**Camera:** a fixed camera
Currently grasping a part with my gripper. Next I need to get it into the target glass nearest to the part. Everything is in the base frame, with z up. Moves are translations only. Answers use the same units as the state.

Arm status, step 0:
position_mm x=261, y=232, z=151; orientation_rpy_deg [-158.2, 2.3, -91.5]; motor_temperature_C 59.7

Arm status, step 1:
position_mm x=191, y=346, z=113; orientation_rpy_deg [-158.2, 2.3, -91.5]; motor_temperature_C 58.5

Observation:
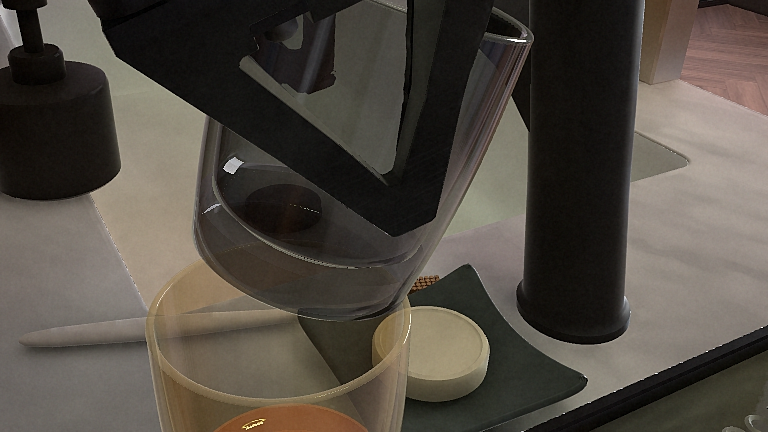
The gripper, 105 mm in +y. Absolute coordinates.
x=191, y=451, z=113

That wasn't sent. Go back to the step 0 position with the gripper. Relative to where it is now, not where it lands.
x=70, y=-114, z=38

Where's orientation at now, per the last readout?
[-158.2, 2.3, -91.5]
